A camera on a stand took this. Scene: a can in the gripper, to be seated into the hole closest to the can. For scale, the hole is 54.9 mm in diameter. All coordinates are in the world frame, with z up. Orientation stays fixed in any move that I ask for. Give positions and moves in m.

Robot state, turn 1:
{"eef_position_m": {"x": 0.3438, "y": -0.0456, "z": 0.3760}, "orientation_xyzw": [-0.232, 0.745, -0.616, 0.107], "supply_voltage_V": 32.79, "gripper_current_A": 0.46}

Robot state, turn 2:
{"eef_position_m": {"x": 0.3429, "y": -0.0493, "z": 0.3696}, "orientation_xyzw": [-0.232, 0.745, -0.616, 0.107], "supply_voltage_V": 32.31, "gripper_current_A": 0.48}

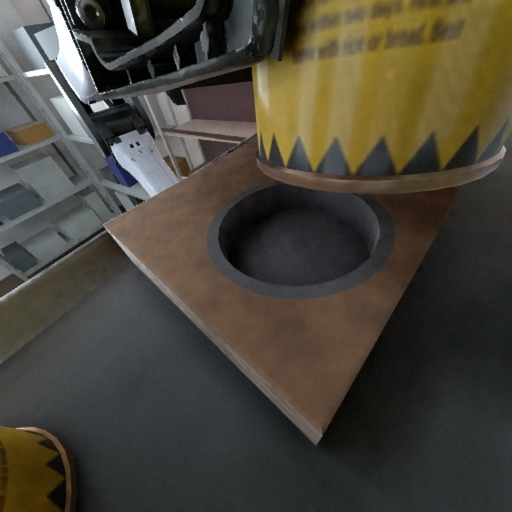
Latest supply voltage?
32.31 V
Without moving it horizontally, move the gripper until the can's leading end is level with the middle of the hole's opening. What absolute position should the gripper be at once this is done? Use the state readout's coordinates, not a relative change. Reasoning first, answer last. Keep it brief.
Now at {"x": 0.3429, "y": -0.0493, "z": 0.3696}
Move by {"x": 0.0000, "y": 0.0000, "z": -0.0232}
x: 0.3429 + 0.0000 = 0.3429
y: -0.0493 + 0.0000 = -0.0493
z: 0.3696 - 0.0232 = 0.3464
=> {"x": 0.3429, "y": -0.0493, "z": 0.3464}
